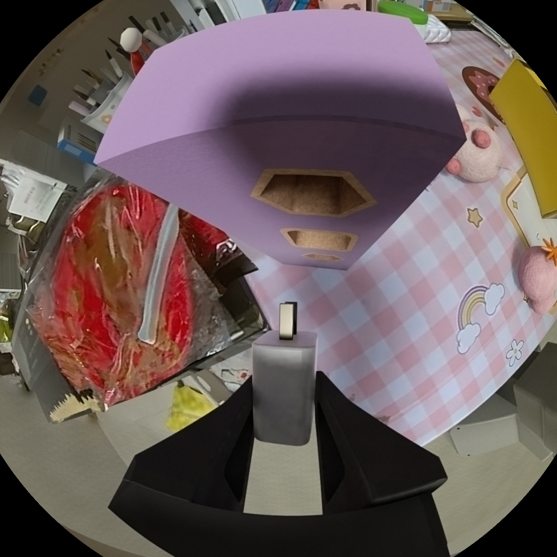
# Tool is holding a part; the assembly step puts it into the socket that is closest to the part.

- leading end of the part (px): (289, 302)
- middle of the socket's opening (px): (320, 241)
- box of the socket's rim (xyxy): [284, 229, 352, 250]
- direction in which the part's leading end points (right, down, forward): [0.01, -1.00, 0.05]
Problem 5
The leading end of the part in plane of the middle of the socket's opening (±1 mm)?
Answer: no
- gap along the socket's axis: 29.8 mm
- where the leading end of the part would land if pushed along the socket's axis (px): (296, 237)
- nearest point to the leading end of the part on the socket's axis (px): (313, 304)
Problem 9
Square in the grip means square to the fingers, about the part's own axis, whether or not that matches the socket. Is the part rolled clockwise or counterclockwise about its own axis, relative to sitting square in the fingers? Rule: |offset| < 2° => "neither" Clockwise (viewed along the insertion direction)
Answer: counterclockwise
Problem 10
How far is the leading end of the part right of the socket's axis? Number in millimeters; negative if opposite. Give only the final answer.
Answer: -11.3
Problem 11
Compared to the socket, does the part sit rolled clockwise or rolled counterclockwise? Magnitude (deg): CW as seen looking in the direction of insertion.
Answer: clockwise, 0.4°
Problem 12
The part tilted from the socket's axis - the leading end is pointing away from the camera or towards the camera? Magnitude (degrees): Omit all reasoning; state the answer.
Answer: away, 0.6°
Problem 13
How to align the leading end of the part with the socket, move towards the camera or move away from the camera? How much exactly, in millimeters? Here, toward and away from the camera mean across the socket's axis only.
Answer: Hard to tell from this view: probably between 1.0 mm towards and 9.0 mm away. I'd look again from closer, or from another side.
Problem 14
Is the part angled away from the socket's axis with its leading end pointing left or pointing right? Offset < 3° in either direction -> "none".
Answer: left
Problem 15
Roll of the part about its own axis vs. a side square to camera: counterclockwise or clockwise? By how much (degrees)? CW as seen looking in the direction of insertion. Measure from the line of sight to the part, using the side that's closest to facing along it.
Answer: counterclockwise, 9.2°
